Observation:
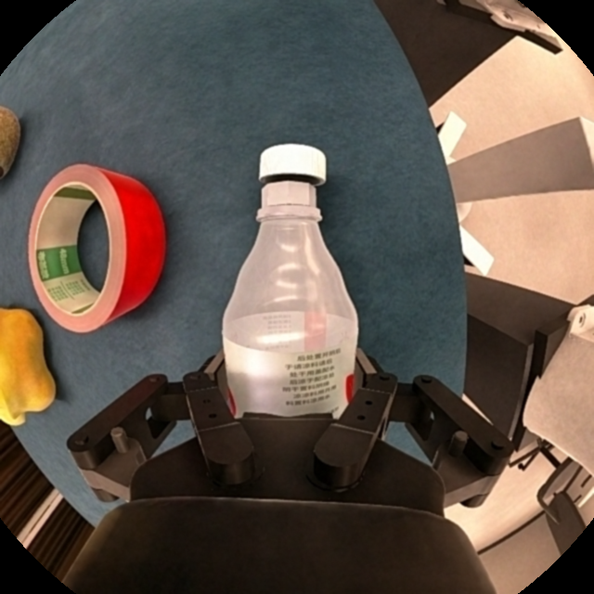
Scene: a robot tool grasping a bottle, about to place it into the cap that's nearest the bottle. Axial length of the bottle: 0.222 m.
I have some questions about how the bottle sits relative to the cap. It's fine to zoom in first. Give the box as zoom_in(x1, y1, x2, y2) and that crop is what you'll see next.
zoom_in(170, 120, 390, 340)
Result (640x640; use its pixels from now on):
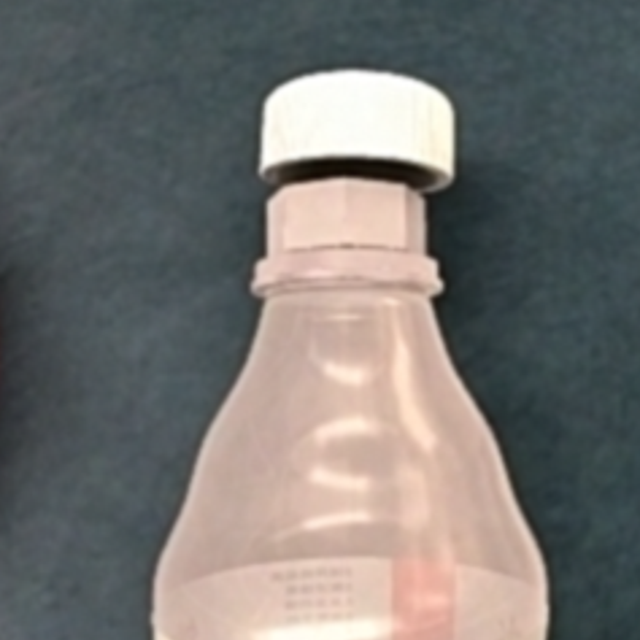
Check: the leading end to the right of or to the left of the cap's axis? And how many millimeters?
1.6 mm left
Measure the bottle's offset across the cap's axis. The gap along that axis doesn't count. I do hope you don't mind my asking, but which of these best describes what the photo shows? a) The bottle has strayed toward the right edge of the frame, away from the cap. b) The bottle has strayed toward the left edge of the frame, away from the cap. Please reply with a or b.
b
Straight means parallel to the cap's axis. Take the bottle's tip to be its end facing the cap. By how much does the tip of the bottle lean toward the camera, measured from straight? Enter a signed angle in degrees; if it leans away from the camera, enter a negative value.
-4°
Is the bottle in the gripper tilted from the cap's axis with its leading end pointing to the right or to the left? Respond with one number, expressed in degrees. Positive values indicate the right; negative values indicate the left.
-2
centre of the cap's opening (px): [356, 177]
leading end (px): [346, 199]
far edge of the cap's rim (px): [355, 193]
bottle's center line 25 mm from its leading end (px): [346, 343]
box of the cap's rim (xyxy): [272, 157, 440, 193]
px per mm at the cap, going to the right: 6.0
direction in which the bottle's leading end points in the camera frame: [-0.01, -0.99, -0.17]
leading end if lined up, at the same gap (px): [355, 196]
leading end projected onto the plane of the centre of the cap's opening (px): [346, 180]
